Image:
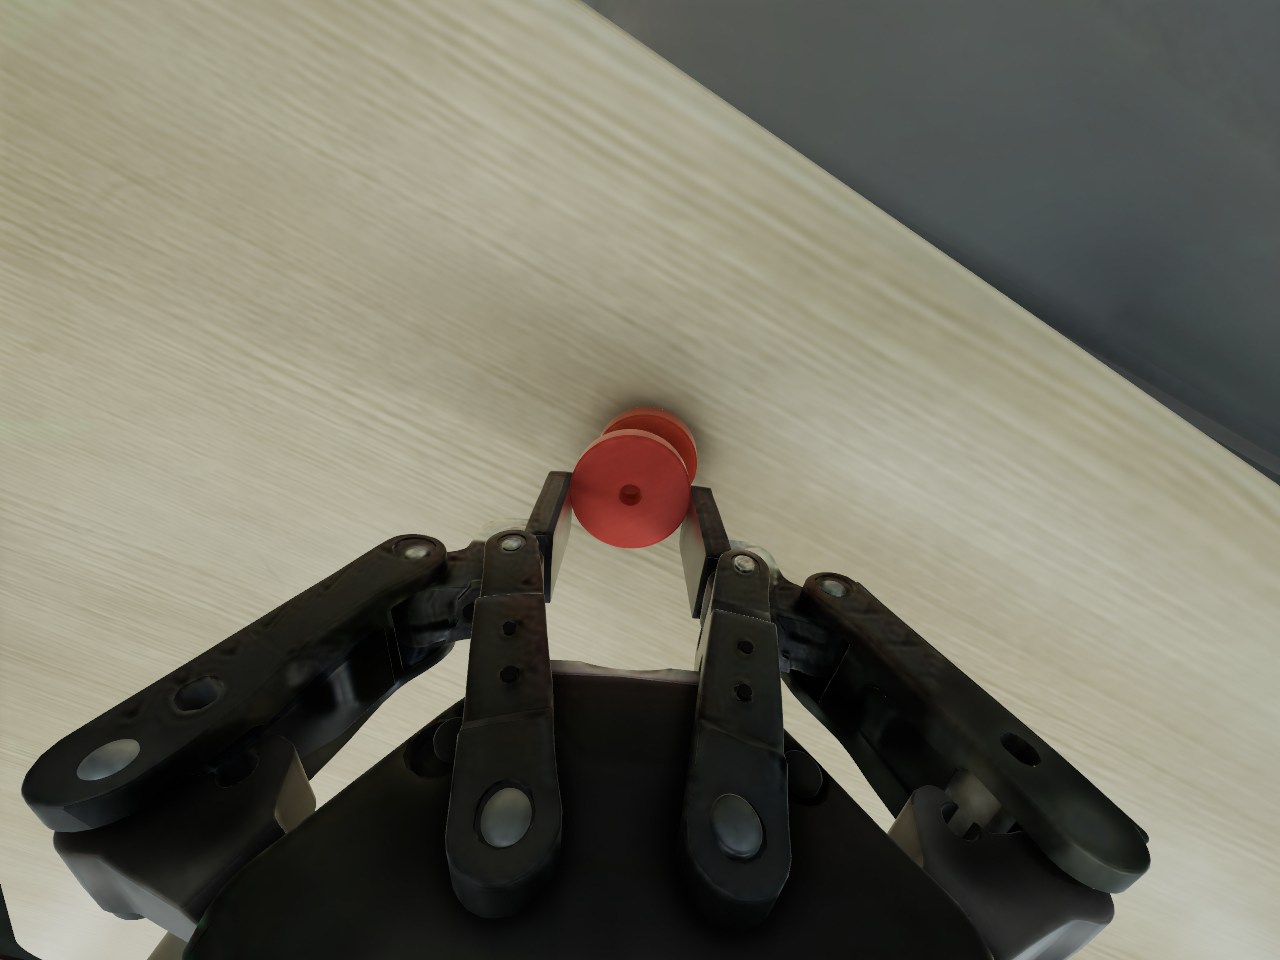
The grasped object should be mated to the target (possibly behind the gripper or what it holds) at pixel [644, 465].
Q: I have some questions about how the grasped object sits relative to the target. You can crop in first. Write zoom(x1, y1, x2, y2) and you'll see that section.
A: zoom(550, 310, 810, 570)
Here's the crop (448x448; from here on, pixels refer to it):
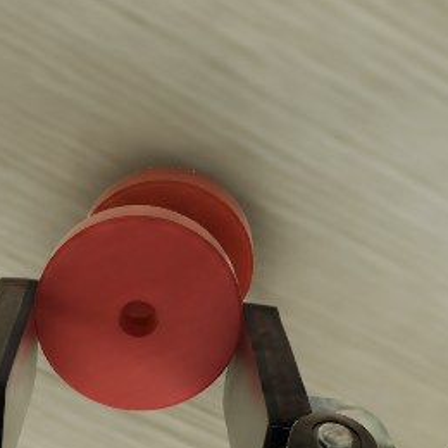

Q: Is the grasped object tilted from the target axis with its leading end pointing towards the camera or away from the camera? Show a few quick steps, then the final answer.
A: Leading end at (139, 300)
10 mm back along its center line: (138, 319)
If it were straight, that would be at (134, 327)
The difference has a component of 7.9 px towards the camera
At about 5.02 px/mm, that's 7.9 / 5.02 = 1.6 mm
Its back end leans asin(1.6 / 10) = 9° that way, so its leading end points away from the camera
Answer: Away

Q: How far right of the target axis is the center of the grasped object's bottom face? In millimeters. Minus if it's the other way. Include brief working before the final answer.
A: Leading end at (139, 300), target at (163, 267)
Gap along the axis ≈ 15.8 mm
Pushed straight on, it lands at (146, 264)
Its miss has a component of 17.5 px left
Scale that way ≈ 4.94 px/mm
Offset = 17.5 / 4.94 = 3.5 mm
Answer: -3.5

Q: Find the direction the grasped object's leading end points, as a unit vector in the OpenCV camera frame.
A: [0.00, -0.31, 0.95]

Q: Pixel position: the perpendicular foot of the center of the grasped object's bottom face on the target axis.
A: (158, 303)
